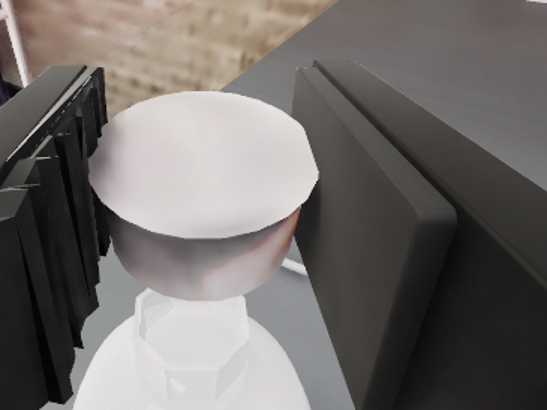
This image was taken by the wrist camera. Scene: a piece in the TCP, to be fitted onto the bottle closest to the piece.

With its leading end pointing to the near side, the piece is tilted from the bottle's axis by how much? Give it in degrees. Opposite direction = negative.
-3
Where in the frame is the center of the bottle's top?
[190, 316]
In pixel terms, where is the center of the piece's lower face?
[200, 223]
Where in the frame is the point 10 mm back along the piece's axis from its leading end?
[200, 182]
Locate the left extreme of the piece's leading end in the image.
[111, 223]
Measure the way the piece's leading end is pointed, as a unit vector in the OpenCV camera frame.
[0.04, 0.73, 0.68]
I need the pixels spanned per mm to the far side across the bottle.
4.0
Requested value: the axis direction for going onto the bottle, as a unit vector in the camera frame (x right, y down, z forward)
[0.03, 0.77, 0.64]
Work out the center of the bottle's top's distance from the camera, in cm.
9.9 cm
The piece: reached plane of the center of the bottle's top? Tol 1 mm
No
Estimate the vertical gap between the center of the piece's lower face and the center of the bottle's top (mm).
28.3
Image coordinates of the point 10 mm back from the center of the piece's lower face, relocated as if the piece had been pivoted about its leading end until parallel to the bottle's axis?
[200, 180]
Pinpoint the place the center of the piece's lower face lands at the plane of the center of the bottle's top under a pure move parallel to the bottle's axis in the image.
[198, 315]
